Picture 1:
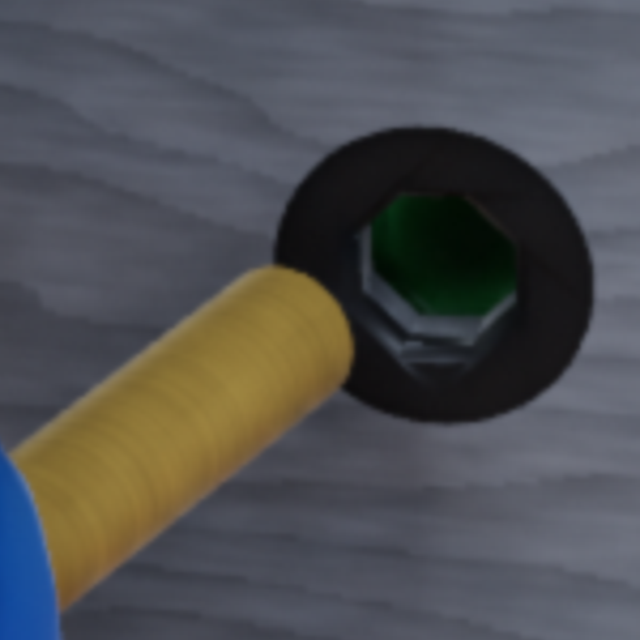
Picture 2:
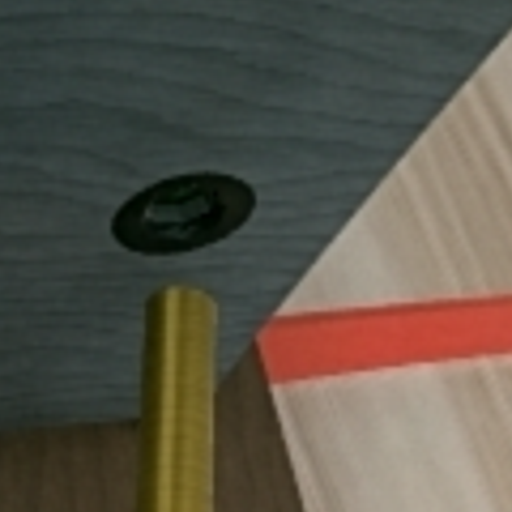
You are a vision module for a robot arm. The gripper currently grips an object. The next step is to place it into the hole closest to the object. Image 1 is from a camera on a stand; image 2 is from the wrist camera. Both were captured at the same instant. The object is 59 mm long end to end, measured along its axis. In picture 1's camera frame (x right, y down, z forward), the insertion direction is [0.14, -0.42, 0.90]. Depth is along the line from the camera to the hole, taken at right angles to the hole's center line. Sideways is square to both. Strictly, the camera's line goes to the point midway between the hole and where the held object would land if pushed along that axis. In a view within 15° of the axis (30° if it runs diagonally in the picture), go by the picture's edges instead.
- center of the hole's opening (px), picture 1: (435, 275)
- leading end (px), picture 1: (291, 332)
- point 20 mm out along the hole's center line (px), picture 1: (357, 427)
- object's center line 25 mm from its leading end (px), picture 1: (64, 509)
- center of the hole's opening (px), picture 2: (184, 214)
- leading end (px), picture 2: (180, 303)
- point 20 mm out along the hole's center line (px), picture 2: (219, 354)
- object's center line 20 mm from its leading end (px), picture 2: (174, 456)
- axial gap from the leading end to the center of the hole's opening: 14.7 mm
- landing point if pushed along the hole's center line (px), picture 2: (155, 200)
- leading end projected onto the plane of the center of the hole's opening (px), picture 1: (350, 222)
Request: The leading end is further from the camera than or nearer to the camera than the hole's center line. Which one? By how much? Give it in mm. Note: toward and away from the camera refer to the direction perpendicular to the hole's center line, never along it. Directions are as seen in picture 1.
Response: nearer, 0.4 mm
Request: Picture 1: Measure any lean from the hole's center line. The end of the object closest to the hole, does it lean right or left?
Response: It leans right.
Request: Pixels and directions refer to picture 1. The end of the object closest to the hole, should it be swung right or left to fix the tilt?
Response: It should be swung left.
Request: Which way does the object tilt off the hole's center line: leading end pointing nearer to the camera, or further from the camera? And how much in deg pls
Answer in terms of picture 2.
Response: further, 8°
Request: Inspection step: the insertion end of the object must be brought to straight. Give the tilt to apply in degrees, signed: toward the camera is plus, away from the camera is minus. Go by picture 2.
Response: 8°
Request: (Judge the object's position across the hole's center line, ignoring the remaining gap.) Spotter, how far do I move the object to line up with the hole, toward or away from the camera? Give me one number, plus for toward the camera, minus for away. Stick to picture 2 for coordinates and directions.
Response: -4.7 mm
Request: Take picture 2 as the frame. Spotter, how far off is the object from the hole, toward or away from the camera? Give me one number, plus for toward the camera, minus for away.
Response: +4.7 mm
